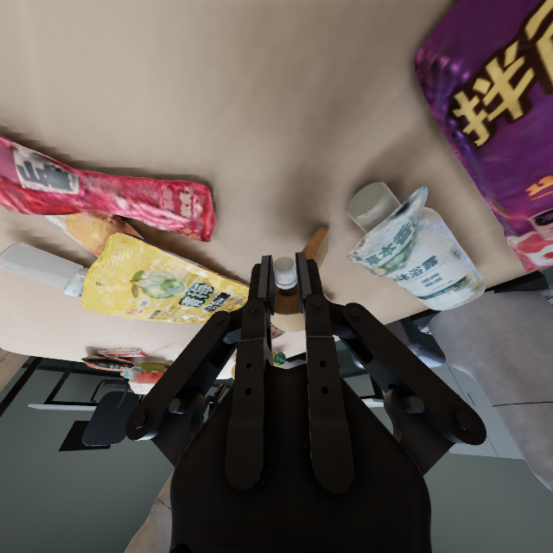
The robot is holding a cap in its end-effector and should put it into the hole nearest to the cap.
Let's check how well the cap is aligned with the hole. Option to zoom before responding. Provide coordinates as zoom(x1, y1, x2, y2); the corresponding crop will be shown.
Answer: zoom(230, 230, 330, 330)
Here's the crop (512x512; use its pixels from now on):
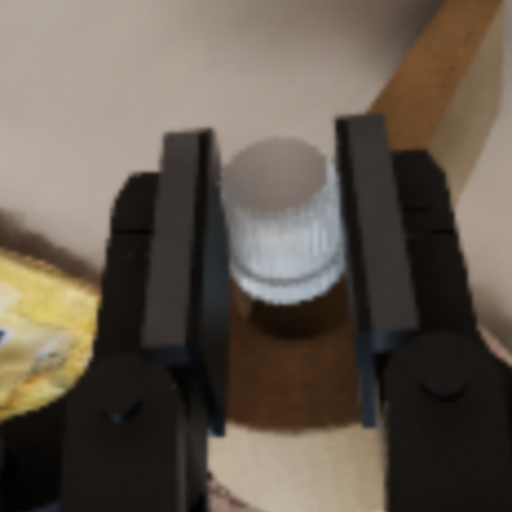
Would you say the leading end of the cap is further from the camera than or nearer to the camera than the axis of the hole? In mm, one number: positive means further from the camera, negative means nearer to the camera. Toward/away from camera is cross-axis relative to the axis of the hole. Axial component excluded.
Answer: -6
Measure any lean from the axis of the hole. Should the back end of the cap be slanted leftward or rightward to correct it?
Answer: It should be slanted leftward.
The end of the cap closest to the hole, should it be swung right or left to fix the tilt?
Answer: It should be swung right.
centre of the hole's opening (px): (300, 284)
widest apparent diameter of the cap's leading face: 121 px
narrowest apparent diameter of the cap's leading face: 93 px
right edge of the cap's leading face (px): (349, 246)
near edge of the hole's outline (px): (312, 338)
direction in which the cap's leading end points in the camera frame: [0.12, 0.66, 0.74]
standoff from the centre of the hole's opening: 15 mm
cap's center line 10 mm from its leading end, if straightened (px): (278, 214)
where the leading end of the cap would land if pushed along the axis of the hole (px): (302, 315)
